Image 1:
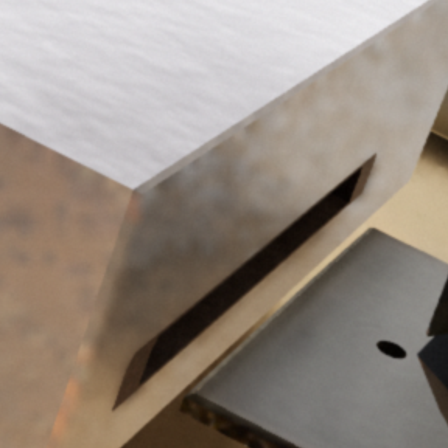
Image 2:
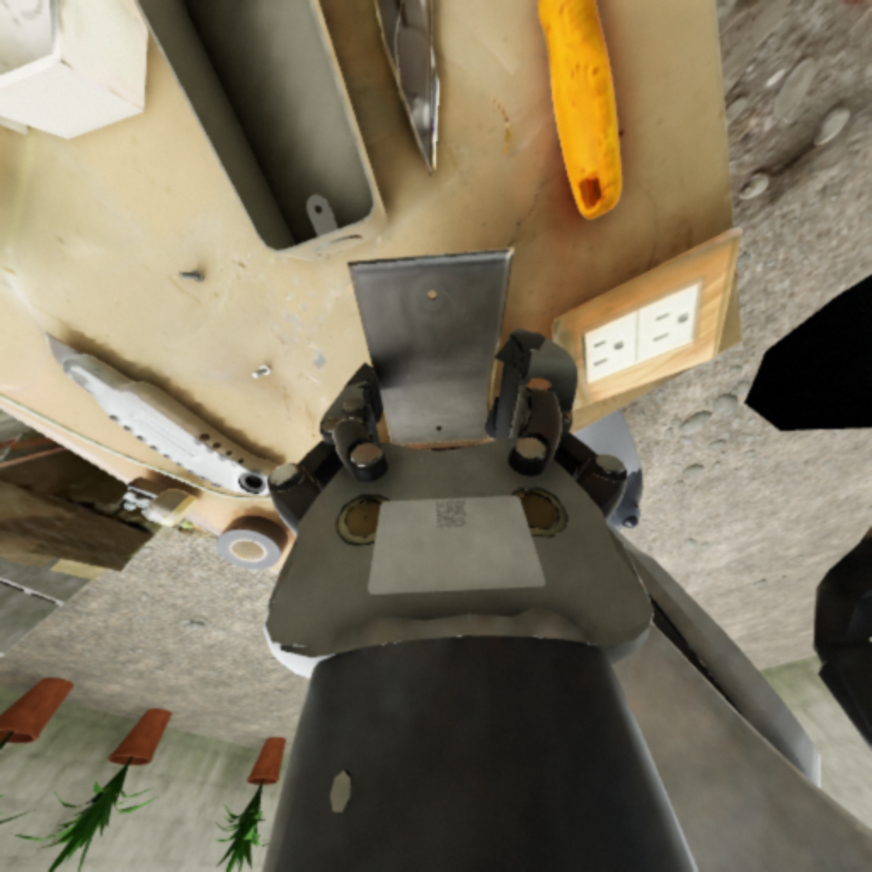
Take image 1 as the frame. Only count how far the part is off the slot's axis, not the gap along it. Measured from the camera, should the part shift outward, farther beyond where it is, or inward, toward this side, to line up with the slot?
Inward
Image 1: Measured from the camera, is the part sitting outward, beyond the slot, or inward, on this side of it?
Outward
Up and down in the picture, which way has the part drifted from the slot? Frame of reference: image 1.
Down
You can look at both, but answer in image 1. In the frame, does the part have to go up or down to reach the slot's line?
It has to go up in the frame.
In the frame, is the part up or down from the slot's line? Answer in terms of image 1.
It's down from the line in the frame.
